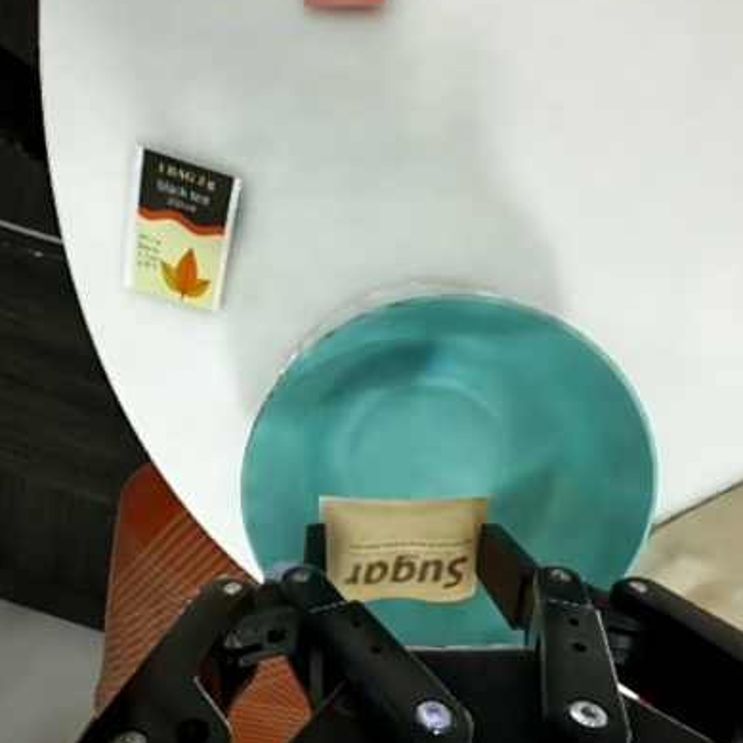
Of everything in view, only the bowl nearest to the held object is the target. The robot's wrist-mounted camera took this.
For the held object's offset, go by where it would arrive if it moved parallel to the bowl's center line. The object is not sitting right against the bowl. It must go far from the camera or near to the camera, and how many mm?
Near to the camera, by 4.5 mm.

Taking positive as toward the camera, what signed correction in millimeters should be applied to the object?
+4.5 mm

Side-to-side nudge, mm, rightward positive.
17.7 mm

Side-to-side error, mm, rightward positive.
-17.7 mm

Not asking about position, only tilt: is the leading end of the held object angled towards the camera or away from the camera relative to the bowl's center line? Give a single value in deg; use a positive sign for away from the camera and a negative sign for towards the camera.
0

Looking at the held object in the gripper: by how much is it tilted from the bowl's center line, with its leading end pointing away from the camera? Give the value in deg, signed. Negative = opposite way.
0
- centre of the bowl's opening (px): x=438, y=515
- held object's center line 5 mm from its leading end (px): x=402, y=561
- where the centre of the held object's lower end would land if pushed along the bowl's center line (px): x=398, y=531
